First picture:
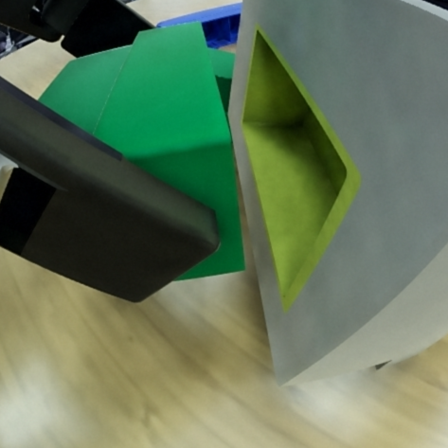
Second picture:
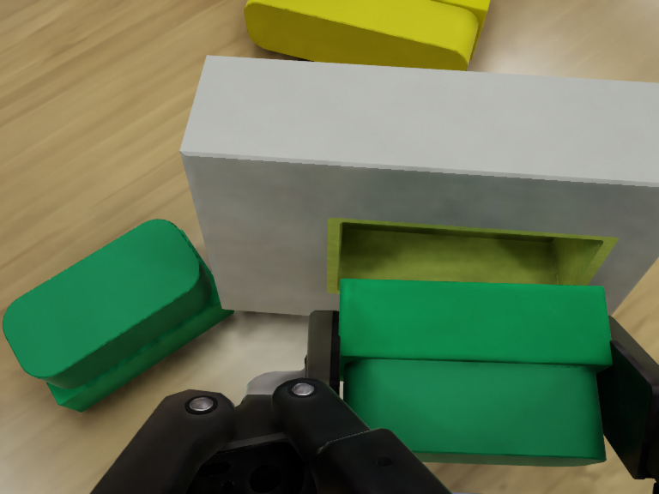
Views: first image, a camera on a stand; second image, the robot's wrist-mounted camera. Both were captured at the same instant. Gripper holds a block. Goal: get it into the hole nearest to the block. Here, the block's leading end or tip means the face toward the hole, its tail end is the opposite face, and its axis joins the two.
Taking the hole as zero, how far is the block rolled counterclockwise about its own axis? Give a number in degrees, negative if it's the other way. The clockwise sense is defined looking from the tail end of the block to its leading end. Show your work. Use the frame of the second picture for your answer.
Across its leading end, its midline runs from (339,297) to (582,305)
Matched to the hole, that would run from (339,297) to (581,305)
So it's rolled about 1° counterclockwise
So: 1
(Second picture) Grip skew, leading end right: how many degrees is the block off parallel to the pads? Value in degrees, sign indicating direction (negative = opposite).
1
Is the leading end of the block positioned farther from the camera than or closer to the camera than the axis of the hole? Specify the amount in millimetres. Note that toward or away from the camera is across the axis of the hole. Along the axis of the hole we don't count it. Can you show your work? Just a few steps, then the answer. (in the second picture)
The second picture: leading end at (460,301), hole at (459,268)
The first picture: leading end at (217,115), hole at (270,136)
Let g be the gap along the axis, d the offset away from the second picture's camera, and s the offset to the right in the second picture
s ≈ 0.0 mm
In the second picture it looks 8.7 mm out along the axis: 0.84 g + 0.54 d = 8.7
In the first picture it looks -4.2 mm across the axis (down is positive): 0.92 d + 0.38 s = -4.2
Solving: g = 13.3 mm, d = -4.6 mm
So: 4.6 mm closer
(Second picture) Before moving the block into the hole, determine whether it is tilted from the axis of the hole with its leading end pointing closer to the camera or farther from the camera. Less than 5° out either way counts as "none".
closer
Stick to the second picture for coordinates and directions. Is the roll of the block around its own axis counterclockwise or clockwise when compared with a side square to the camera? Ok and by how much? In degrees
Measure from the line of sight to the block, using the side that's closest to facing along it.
11° clockwise
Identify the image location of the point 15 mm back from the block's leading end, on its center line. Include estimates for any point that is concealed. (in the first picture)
(153,126)
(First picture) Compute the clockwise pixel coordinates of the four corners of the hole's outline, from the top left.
(257,28), (348,172), (283,299), (242,123)
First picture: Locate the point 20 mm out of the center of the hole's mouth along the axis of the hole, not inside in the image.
(186,133)
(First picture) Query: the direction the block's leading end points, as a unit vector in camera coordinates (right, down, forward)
[0.98, -0.16, 0.06]
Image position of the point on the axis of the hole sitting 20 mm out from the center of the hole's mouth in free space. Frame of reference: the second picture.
(461,333)
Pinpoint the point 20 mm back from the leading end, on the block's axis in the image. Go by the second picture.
(464,378)
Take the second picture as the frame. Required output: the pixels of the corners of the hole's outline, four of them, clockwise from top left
(339,221), (605,240), (561,307), (337,291)
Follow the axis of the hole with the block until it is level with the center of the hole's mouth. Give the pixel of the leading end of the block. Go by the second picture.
(458,259)
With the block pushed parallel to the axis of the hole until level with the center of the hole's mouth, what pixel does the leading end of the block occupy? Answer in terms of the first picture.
(272,118)
